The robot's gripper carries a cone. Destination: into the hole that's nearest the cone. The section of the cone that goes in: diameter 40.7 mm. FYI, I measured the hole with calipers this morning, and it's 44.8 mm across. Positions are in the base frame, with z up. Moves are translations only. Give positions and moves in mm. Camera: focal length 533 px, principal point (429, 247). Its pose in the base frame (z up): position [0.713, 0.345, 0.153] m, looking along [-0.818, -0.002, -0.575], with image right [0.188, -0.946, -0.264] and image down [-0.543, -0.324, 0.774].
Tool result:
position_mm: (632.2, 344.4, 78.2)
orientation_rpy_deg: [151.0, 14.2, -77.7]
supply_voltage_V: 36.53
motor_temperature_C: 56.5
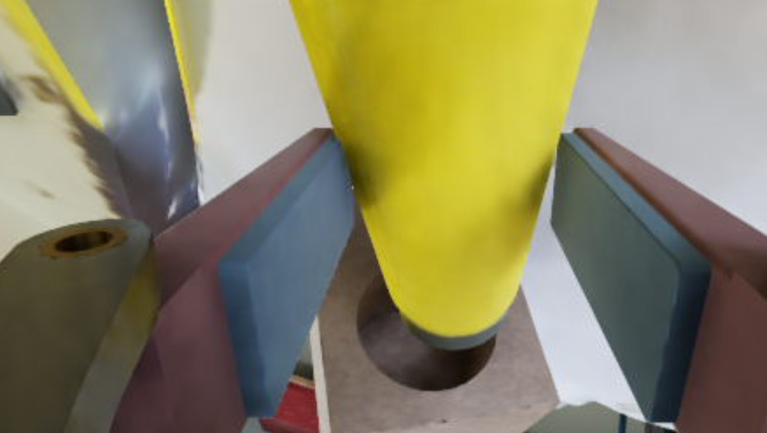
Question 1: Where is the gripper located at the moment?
(632.2, 344.4, 78.2)
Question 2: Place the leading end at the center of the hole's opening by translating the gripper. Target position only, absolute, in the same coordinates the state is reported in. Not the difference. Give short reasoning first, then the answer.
Now at (632.2, 344.4, 78.2)
Move by (-14.9, 4.8, 1.0)
x: 632.2 - 14.9 = 617.3
y: 344.4 + 4.8 = 349.2
z: 78.2 + 1.0 = 79.2
=> (617.3, 349.2, 79.2)
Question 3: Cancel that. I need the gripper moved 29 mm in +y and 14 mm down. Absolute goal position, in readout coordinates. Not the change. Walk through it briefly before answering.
Now at (632.2, 344.4, 78.2)
Move by (0.0, 29.0, -14.0)
x: 632.2 + 0.0 = 632.2
y: 344.4 + 29.0 = 373.4
z: 78.2 - 14.0 = 64.2
=> (632.2, 373.4, 64.2)
